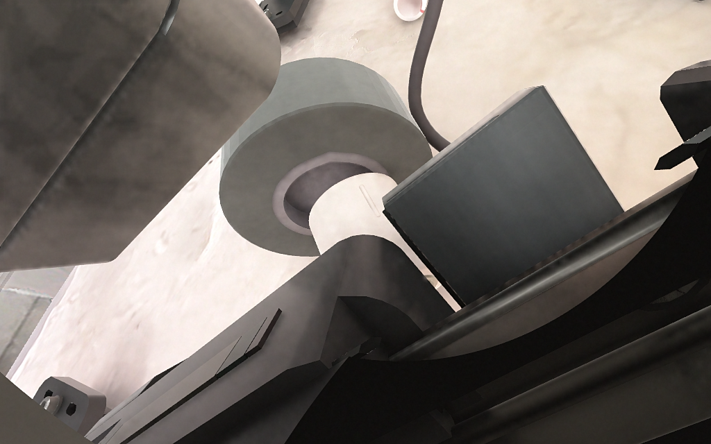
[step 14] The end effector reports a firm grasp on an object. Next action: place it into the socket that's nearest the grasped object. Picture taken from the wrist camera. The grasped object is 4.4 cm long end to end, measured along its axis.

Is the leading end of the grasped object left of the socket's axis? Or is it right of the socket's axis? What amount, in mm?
right, 8 mm

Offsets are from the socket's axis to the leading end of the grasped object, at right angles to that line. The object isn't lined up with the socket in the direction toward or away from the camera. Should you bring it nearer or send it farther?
Nearer

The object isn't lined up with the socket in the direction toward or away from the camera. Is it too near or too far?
Too far

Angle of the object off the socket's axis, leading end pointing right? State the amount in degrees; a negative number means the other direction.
-9

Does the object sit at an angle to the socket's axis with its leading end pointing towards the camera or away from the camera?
towards

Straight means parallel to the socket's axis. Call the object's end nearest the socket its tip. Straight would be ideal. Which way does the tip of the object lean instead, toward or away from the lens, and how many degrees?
Toward the lens, 3°

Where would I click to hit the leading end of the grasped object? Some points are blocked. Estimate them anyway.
(354,207)

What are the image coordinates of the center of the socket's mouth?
(334,200)

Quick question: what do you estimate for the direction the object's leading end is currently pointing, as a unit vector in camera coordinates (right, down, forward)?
[-0.39, -0.76, 0.53]

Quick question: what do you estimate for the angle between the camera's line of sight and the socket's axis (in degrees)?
49°

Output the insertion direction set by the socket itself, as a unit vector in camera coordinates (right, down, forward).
[-0.23, -0.78, 0.59]

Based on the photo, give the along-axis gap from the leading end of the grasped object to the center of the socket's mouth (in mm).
6 mm

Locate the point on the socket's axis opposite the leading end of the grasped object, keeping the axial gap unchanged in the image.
(336,210)

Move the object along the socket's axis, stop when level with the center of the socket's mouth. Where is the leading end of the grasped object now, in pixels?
(351,198)

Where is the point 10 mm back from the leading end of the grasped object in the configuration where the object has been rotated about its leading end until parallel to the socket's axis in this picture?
(359,225)
